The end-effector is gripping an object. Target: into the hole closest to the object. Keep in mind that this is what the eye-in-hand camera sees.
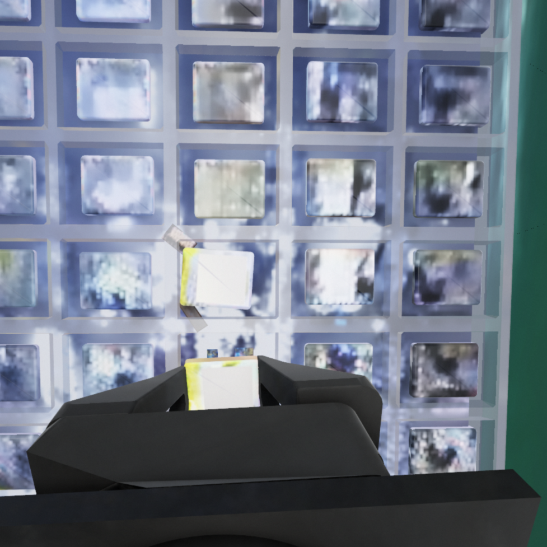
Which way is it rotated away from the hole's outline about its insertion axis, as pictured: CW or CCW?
CCW
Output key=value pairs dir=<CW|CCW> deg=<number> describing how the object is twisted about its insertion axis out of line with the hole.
dir=CCW deg=3
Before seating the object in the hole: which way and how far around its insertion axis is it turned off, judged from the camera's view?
counterclockwise 3°
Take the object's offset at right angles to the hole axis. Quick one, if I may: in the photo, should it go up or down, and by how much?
Up, 4 mm
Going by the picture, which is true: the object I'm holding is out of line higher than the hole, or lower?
lower
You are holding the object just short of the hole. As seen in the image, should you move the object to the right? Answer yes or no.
Yes
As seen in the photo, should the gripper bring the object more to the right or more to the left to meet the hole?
It should bring it more to the right.
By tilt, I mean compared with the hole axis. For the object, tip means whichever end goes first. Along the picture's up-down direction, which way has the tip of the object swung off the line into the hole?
Upward
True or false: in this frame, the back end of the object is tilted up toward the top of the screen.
False
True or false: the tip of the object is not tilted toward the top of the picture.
False
